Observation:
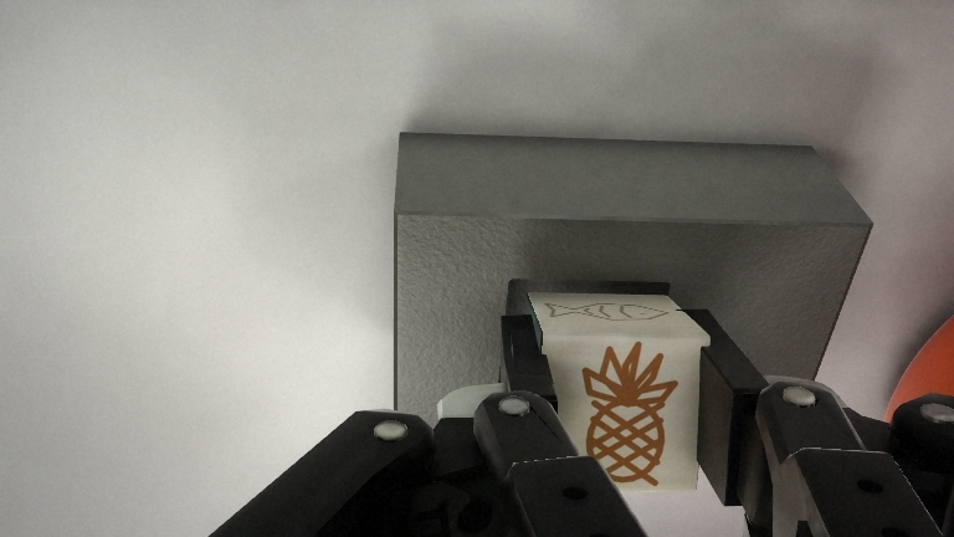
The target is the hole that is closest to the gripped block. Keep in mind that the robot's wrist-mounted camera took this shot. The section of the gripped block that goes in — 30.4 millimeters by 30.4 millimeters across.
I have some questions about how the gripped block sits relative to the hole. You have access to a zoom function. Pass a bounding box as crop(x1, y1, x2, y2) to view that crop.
crop(450, 187, 800, 537)
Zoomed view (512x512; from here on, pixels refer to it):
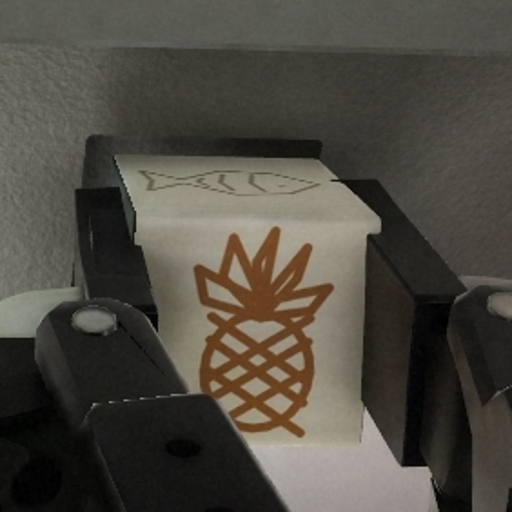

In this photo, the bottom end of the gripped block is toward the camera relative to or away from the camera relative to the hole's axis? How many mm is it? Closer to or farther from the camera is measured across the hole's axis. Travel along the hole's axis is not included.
0.0 mm

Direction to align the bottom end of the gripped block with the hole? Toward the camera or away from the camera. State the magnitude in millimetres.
0.0 mm

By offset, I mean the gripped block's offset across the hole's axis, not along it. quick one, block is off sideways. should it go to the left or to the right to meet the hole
to the left

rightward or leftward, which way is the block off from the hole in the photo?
rightward

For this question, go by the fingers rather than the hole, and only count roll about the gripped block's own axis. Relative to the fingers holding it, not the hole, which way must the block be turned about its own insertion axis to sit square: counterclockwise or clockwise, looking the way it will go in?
Counterclockwise

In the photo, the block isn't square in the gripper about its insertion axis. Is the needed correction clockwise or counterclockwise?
Counterclockwise

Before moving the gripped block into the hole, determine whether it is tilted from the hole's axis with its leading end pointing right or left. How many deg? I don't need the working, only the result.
5.4 degrees left

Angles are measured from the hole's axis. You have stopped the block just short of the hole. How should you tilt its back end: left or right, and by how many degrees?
Left, 5.4°

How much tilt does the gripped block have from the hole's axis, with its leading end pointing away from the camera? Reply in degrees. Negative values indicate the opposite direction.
+22.7

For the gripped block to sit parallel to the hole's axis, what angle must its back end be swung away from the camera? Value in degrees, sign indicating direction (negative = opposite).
+22.7
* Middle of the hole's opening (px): x=190, y=229
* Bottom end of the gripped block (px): x=209, y=255
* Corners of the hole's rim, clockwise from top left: x=85, y=134, x=323, y=139, x=283, y=314, x=68, y=312
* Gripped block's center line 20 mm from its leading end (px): x=235, y=302
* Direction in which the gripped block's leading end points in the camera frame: [-0.04, -0.20, 0.98]
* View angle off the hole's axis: 40.9 degrees
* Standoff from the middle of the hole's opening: 6.5 mm
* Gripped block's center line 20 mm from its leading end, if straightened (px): x=232, y=354
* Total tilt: 23.3 degrees
